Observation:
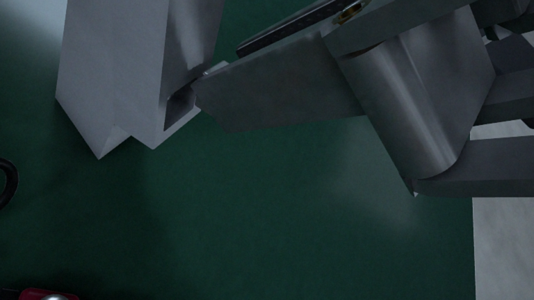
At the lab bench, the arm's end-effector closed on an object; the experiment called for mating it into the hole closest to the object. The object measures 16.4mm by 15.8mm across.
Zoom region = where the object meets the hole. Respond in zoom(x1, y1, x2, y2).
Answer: zoom(120, 0, 310, 190)
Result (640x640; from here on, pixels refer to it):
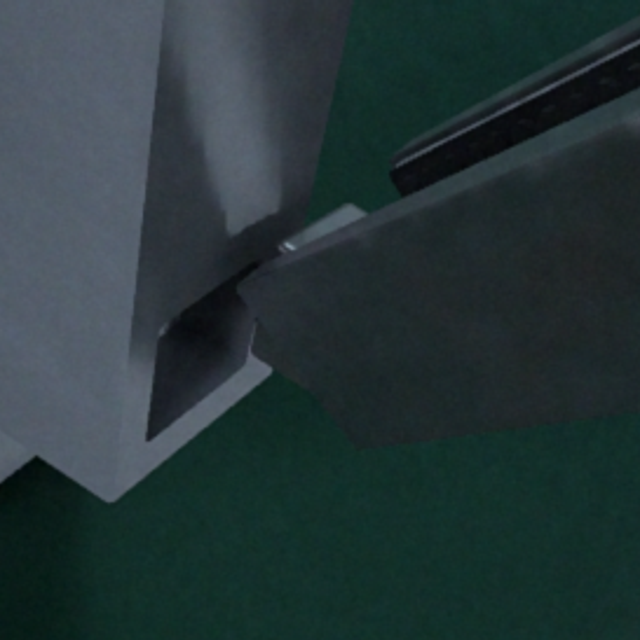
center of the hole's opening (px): (206, 348)
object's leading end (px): (301, 273)
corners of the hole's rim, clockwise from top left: (159, 327), (268, 250), (246, 365), (144, 445)
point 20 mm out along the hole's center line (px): (351, 440)
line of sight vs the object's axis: 67.7 degrees
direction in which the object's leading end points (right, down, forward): [-0.83, -0.53, 0.16]
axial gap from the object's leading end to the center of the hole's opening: 4.0 mm
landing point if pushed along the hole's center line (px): (273, 256)

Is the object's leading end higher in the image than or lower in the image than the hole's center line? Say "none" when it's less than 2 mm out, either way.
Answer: higher

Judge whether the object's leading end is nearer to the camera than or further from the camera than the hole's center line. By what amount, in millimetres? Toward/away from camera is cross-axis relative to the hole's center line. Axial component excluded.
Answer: further, 2.2 mm

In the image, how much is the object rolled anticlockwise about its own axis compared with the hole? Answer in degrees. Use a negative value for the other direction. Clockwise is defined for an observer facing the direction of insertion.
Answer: -5.0

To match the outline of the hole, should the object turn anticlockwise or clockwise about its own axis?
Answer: anticlockwise

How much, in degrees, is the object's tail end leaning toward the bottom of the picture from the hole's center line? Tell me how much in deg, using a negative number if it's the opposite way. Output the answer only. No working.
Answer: -0.1
